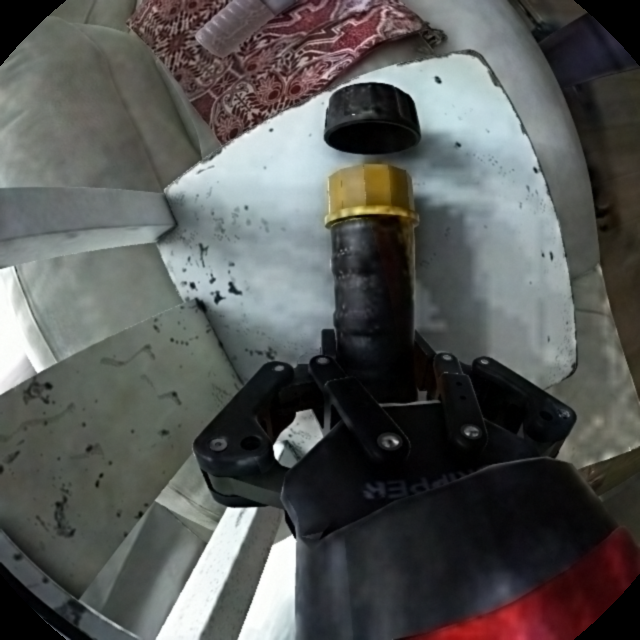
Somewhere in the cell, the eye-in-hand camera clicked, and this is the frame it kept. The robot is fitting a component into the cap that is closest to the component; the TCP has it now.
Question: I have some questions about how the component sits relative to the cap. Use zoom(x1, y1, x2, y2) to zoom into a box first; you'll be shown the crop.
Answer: zoom(220, 60, 600, 440)
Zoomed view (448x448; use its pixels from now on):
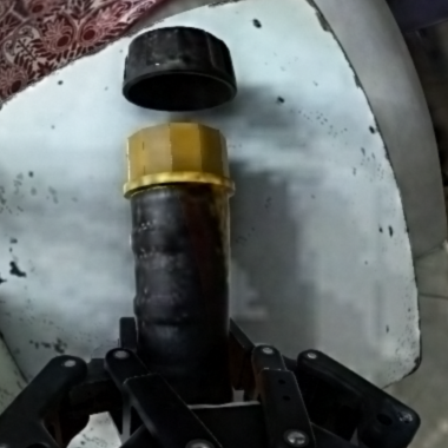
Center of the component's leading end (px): x=176, y=142
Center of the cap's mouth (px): x=179, y=94
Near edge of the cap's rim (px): x=179, y=73
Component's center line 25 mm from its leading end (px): x=179, y=193
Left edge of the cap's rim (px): x=127, y=96
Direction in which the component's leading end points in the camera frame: [-0.04, -0.99, -0.12]
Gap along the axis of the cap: 22.1 mm
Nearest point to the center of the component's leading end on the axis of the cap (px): x=181, y=139
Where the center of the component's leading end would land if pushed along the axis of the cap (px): x=174, y=99
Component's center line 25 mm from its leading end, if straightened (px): x=177, y=194

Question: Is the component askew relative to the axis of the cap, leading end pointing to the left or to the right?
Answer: Left

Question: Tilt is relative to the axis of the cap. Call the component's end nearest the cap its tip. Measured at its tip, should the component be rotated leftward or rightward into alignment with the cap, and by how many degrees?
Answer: Rightward, 2°

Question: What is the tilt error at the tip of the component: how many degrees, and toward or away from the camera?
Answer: 7° away from the camera

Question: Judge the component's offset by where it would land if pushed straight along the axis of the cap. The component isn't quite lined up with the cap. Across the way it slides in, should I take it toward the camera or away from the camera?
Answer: toward

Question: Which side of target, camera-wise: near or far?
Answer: Far.
